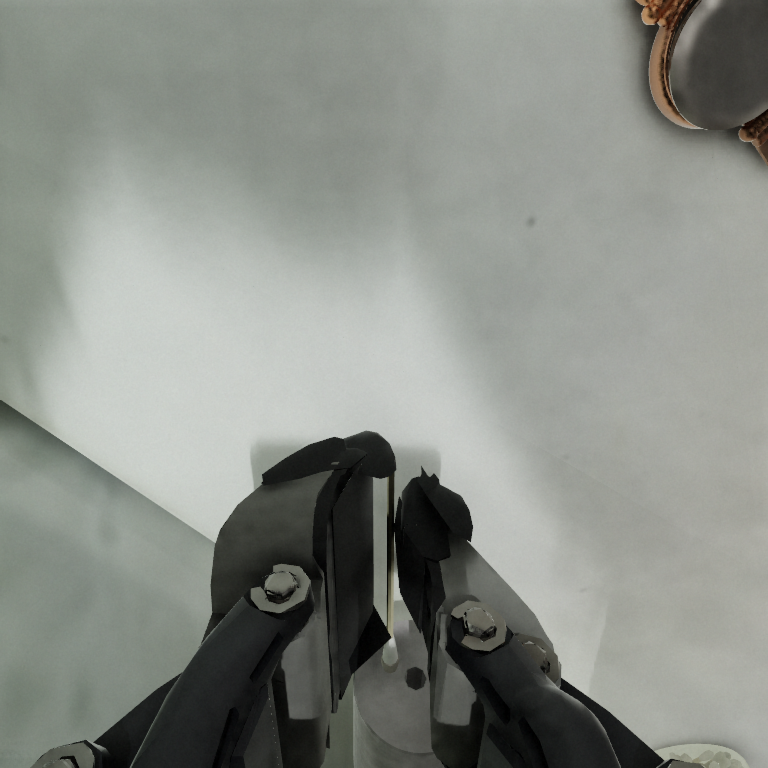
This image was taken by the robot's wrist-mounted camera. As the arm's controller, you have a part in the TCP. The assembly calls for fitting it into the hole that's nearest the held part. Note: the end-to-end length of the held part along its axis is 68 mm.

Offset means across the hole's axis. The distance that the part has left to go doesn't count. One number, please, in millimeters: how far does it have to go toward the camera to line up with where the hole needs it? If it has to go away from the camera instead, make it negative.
-2 mm
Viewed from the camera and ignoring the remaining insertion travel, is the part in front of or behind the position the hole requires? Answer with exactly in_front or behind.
in_front
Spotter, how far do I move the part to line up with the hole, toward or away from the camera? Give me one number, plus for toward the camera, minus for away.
-2 mm
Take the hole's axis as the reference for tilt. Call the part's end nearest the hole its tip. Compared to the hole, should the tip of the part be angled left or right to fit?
Left.
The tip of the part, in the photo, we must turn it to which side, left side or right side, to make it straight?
left
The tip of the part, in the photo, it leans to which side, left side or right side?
right
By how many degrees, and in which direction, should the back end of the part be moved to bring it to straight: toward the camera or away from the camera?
13.7°, toward the camera
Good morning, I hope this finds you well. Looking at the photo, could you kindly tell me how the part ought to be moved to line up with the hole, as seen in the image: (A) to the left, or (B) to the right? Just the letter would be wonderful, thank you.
B
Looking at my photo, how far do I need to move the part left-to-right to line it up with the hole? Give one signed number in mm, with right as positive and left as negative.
+8 mm
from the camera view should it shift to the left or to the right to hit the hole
to the right
